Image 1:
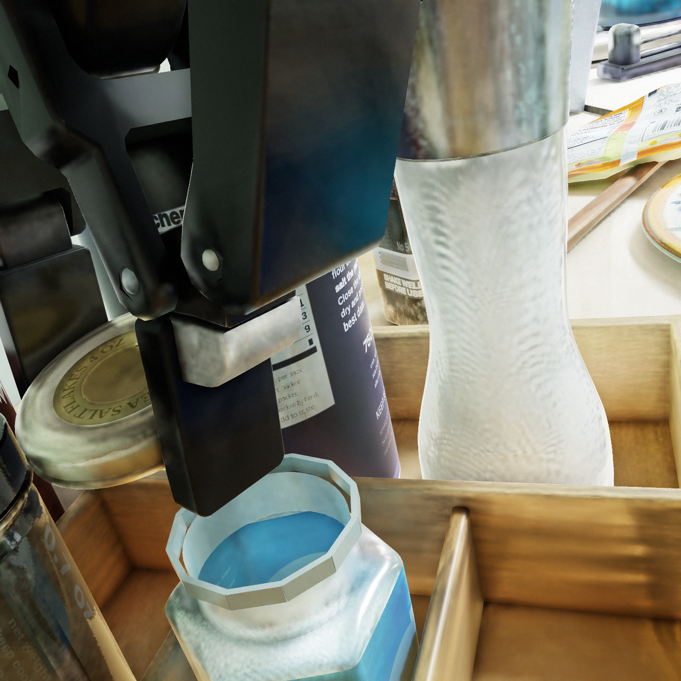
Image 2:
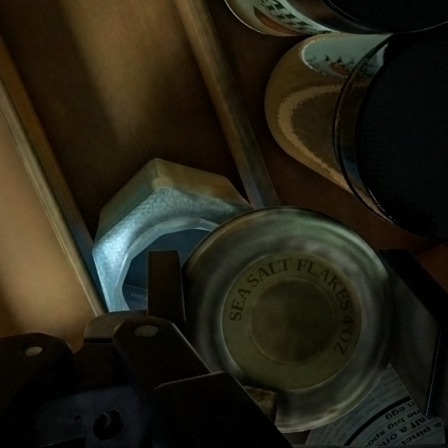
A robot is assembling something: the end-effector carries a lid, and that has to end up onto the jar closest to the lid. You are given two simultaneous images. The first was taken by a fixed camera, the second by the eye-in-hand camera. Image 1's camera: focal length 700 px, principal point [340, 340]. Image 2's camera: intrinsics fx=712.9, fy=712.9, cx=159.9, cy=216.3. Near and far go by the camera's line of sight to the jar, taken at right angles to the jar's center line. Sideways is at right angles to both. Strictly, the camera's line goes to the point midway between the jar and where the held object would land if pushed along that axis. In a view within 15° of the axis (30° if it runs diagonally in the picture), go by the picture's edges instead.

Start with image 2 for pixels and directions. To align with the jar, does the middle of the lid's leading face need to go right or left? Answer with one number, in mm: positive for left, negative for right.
17.6
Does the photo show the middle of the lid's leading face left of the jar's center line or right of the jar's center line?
right
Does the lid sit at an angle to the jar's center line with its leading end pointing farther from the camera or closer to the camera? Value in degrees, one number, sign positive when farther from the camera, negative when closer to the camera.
9
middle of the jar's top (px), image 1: [262, 515]
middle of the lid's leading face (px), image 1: [145, 394]
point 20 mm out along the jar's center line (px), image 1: [238, 441]
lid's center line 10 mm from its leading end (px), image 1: [123, 357]
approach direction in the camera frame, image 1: [0.20, 0.87, 0.46]
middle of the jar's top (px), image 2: [193, 299]
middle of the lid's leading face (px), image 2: [280, 316]
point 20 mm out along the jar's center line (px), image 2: [202, 327]
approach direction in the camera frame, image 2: [-0.07, -0.23, 0.97]
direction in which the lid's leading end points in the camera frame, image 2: [-0.04, -0.08, 1.00]
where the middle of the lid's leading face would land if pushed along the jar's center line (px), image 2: [253, 273]
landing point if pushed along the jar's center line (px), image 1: [192, 512]
